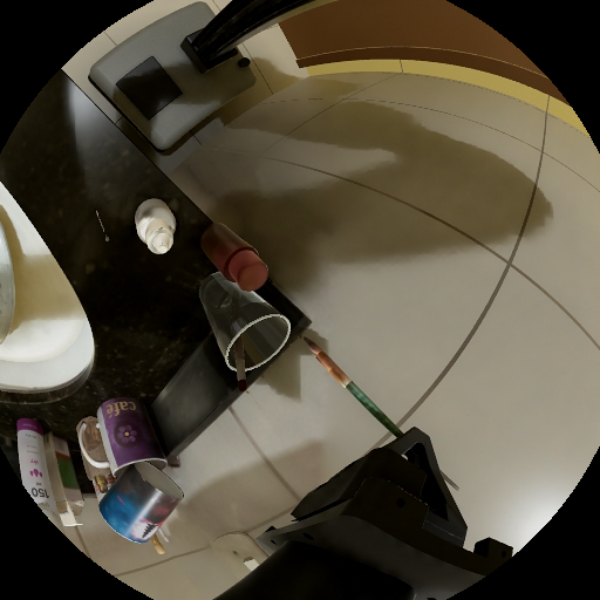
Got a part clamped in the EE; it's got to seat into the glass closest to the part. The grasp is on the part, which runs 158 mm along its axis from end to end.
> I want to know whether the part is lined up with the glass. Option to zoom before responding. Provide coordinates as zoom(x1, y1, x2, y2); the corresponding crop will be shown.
zoom(170, 220, 390, 440)
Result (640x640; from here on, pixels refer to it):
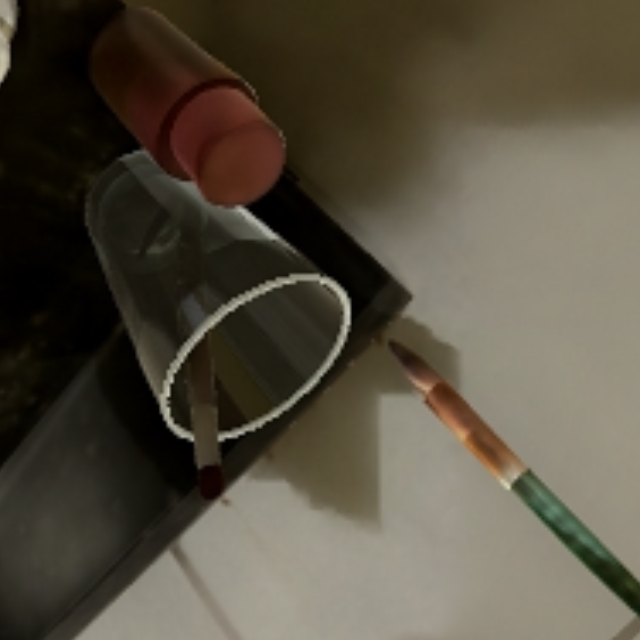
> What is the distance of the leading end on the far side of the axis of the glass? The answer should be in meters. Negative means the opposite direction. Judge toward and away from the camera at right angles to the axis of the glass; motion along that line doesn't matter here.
-0.014
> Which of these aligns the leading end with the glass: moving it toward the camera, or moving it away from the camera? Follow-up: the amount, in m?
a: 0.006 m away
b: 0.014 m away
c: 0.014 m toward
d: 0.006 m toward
b
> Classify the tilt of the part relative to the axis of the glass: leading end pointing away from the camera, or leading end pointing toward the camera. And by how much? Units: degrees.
Away, 5°
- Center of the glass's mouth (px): (262, 365)
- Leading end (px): (391, 342)
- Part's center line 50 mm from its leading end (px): (519, 474)
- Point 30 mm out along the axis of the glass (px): (319, 436)
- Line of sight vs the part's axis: 59°
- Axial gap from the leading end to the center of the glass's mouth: 0.029 m
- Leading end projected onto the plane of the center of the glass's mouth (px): (327, 275)
